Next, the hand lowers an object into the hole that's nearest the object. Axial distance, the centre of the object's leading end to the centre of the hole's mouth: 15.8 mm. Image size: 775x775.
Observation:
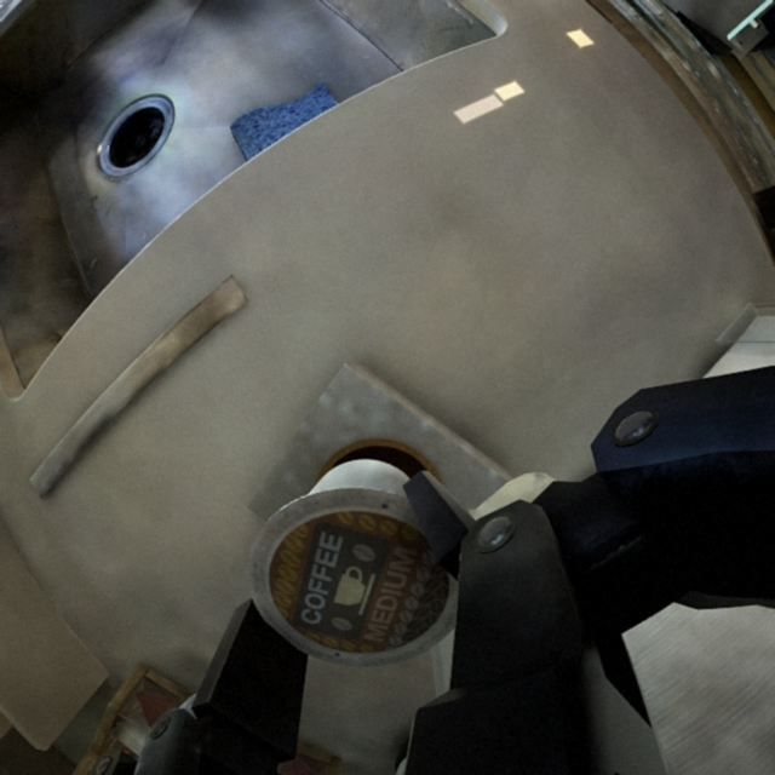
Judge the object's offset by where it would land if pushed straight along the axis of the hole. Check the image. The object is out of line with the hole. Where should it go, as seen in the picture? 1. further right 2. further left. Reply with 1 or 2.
1
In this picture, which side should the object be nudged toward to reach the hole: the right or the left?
It should be nudged toward the right.
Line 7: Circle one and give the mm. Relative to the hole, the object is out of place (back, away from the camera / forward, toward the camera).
Forward, toward the camera, 2.6 mm
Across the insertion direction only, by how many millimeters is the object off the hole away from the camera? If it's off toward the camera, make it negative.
-2.6 mm
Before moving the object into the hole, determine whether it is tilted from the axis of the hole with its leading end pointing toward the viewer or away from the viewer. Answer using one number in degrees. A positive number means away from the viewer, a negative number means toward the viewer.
0
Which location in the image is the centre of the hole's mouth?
[378, 502]
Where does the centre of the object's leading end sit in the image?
[366, 511]
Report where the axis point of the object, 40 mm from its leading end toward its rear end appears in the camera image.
[359, 580]
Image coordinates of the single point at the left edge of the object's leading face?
[310, 503]
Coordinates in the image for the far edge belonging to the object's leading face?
[360, 558]
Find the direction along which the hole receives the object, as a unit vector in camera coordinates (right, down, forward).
[0.02, -0.09, 1.00]
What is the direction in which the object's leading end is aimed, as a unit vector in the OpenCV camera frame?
[-0.01, -0.10, 0.99]
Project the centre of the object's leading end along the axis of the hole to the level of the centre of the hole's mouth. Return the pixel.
[369, 494]
